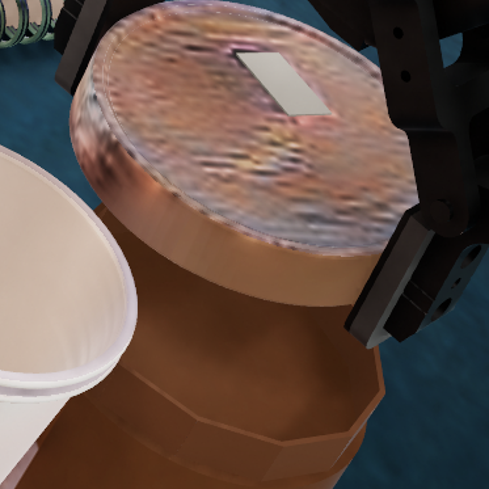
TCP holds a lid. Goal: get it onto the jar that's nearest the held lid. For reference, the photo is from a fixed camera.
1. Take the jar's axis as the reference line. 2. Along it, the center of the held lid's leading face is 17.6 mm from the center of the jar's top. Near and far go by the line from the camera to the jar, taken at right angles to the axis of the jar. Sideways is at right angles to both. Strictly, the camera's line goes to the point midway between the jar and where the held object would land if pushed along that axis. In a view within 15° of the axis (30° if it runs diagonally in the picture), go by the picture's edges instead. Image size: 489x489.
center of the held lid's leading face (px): [249, 173]
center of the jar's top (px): [228, 314]
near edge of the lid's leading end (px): [187, 272]
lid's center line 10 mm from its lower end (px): [265, 139]
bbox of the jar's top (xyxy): [69, 190, 384, 445]
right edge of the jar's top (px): [380, 408]
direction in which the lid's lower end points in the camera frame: [-0.33, 0.72, 0.61]
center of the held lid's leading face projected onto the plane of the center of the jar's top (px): [214, 229]
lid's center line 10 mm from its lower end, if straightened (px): [269, 140]
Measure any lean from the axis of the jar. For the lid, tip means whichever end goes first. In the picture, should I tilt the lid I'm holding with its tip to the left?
Yes
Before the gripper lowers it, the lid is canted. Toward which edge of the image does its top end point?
Left
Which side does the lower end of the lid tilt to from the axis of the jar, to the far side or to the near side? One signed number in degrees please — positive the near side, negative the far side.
-2.6
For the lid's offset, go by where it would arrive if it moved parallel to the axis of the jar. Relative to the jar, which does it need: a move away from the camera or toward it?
toward
